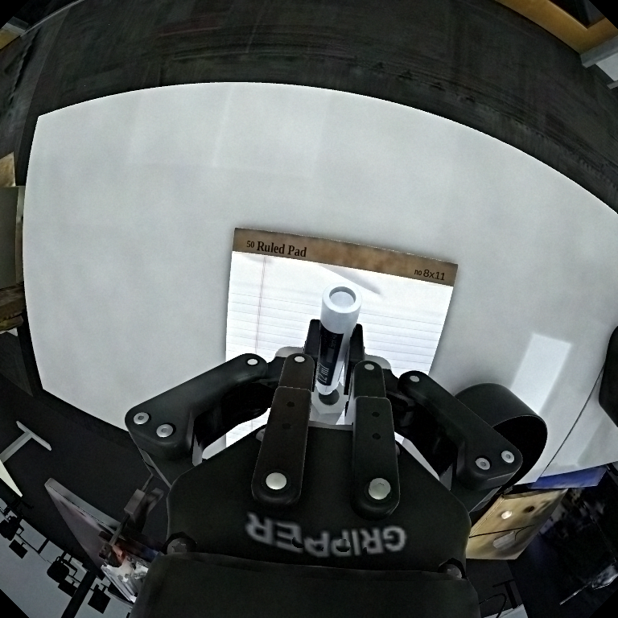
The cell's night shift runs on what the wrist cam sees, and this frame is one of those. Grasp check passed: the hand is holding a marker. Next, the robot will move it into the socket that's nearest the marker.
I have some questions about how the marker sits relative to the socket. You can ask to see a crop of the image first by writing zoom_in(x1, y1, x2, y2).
zoom_in(260, 320, 380, 440)
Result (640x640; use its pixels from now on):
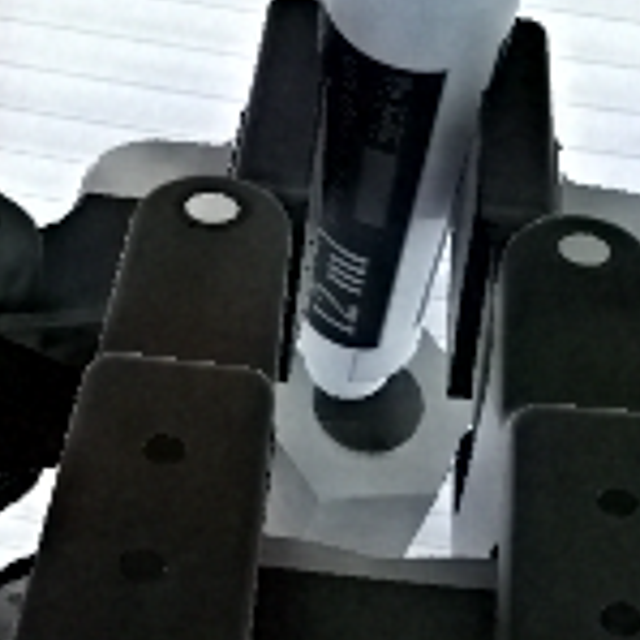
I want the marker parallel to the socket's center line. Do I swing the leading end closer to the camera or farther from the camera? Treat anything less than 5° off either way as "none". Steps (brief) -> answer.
Leading end at (349, 358)
50 mm back along its center line: (382, 190)
If it were straight, that would be at (417, 155)
The difference has a component of 41.7 px closer to the camera
At about 7.38 px/mm, that's 41.7 / 7.38 = 5.7 mm
Its back end leans asin(5.7 / 50) = 7° that way, so its leading end points farther from the camera
=> Closer
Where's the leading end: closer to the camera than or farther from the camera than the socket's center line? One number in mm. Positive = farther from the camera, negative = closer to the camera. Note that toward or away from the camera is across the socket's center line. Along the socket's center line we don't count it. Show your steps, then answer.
Leading end at (349, 358), socket at (368, 402)
Gap along the axis ≈ 34.0 mm
Pushed straight in, it lands at (315, 454)
Its miss has a component of 67.1 px closer to the camera
Scale that way ≈ 5.62 px/mm
Offset = 67.1 / 5.62 = 11.9 mm
=> -11.9
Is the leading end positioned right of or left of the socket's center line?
Left
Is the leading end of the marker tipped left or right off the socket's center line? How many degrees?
Right, 3°
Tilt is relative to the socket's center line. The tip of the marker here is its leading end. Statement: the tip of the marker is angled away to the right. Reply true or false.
true
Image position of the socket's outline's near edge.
(351, 449)
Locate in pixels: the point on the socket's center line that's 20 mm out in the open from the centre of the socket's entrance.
(390, 345)
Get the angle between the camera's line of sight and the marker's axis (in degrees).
22°
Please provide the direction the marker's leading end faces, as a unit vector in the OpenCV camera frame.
[-0.02, 0.61, 0.80]
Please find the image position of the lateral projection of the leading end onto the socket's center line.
(407, 300)
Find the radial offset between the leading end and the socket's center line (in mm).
12.9 mm
